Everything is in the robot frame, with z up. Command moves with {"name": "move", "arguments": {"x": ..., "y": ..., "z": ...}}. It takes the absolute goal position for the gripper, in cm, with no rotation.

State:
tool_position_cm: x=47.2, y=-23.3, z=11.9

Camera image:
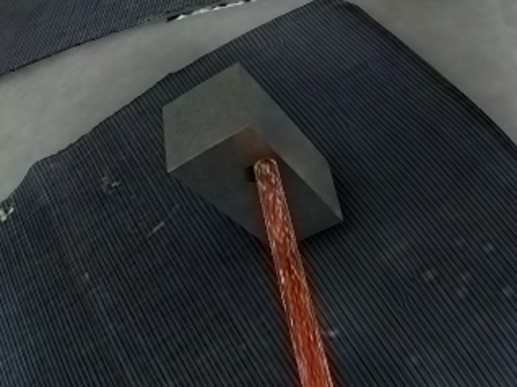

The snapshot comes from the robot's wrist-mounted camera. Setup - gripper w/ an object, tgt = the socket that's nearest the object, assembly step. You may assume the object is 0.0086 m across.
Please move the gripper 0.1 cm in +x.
{"name": "move", "arguments": {"x": 47.3, "y": -23.3, "z": 11.9}}
